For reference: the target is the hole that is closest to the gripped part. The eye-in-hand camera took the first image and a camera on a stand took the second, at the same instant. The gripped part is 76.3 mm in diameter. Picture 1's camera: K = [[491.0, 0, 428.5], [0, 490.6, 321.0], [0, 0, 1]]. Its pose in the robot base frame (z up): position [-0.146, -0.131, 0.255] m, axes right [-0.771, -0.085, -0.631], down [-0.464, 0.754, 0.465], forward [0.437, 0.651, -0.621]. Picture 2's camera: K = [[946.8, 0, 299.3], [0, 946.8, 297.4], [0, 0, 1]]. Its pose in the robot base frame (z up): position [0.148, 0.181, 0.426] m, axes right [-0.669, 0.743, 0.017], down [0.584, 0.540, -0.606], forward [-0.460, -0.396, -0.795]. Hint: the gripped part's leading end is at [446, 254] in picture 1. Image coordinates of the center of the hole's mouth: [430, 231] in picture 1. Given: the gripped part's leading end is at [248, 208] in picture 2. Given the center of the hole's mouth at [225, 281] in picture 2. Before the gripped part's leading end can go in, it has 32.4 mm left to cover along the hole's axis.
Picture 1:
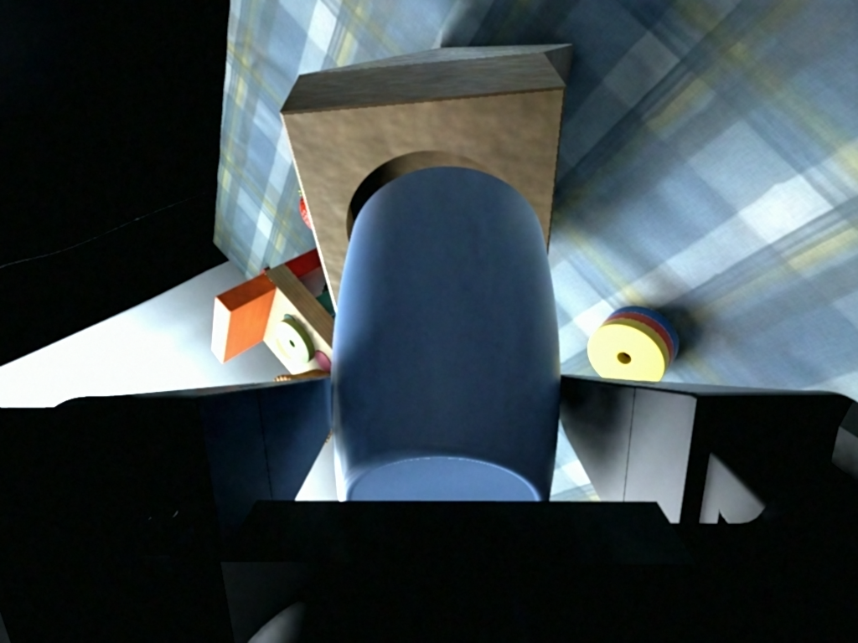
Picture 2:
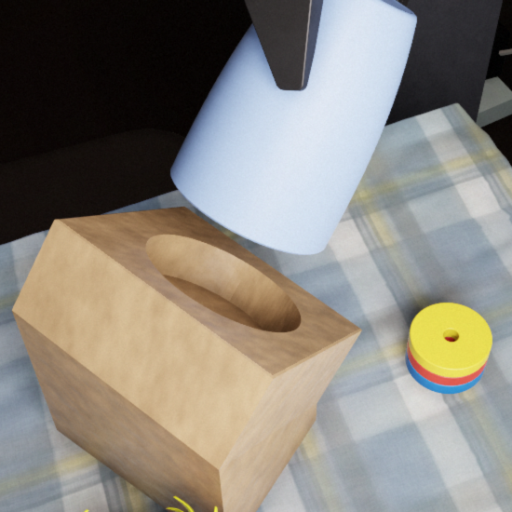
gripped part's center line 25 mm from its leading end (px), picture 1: [446, 295]
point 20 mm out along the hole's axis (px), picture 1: [431, 256]
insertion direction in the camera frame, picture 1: [-0.02, -0.68, 0.73]
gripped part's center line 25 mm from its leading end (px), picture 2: [273, 159]
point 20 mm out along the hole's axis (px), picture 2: [245, 243]
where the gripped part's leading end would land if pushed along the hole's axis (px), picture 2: [215, 268]
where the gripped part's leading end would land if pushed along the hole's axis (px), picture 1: [442, 212]

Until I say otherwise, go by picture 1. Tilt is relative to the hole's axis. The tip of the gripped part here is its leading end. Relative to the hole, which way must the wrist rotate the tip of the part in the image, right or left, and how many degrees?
Left, 3 degrees

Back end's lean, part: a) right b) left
b

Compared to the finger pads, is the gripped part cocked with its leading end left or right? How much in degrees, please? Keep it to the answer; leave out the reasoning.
1° right

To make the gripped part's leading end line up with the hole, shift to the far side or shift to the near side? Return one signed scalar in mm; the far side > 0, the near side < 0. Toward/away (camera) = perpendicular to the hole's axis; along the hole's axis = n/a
9
